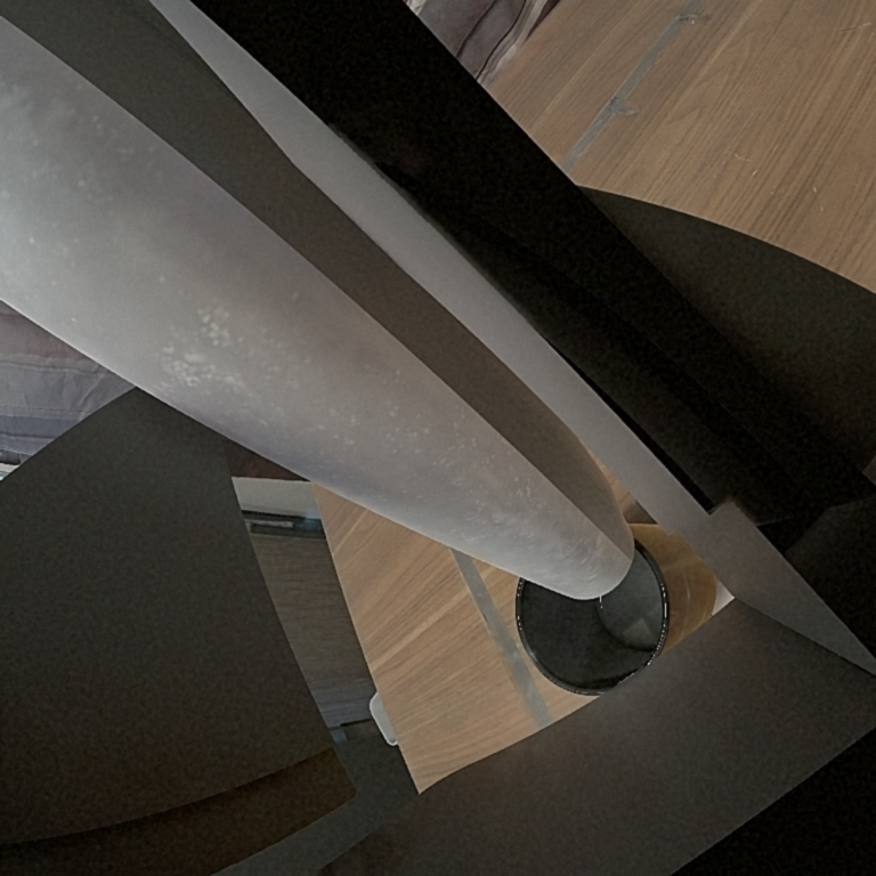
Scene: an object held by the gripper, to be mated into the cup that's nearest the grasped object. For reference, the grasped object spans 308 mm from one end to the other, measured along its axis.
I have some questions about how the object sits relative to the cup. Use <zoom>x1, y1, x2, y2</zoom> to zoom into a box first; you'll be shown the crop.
<zoom>320, 240, 840, 760</zoom>
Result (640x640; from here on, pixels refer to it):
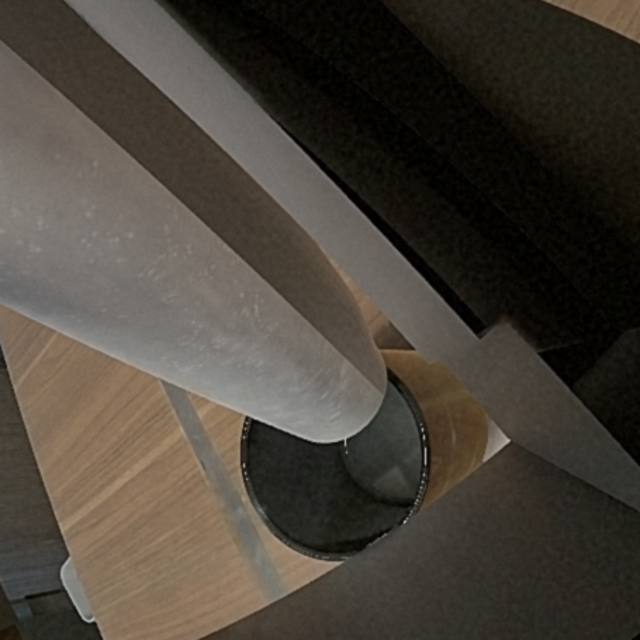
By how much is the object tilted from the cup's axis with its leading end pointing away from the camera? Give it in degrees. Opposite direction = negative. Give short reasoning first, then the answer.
Leading end at [329, 384]
50 mm back along its center line: [282, 347]
If it were straight, that would be at [251, 388]
The difference has a component of 32.3 px closer to the camera
At about 2.68 px/mm, that's 32.3 / 2.68 = 12.1 mm
Its back end leans asin(12.1 / 50) = 14° that way, so its leading end points farther from the camera
Answer: 14
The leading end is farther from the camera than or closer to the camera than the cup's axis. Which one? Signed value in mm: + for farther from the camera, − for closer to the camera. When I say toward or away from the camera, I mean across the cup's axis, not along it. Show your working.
Leading end at [329, 384], cup at [324, 457]
Gap along the axis ≈ 14.3 mm
Pushed straight in, it lands at [346, 382]
Its miss has a component of 32.6 px closer to the camera
Scale that way ≈ 2.14 px/mm
Offset = 32.6 / 2.14 = 15.2 mm
Answer: -15.2
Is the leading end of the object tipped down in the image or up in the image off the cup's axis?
Down
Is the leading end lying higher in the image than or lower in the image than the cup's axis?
Higher
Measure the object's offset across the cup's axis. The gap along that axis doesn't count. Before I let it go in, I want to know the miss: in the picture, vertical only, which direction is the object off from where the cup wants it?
Up
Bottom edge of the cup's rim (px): [336, 555]
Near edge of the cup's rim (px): [420, 442]
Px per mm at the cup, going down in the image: 2.4
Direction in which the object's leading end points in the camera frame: [0.57, 0.43, 0.70]
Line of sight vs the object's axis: 21°
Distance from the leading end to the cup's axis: 32.7 mm
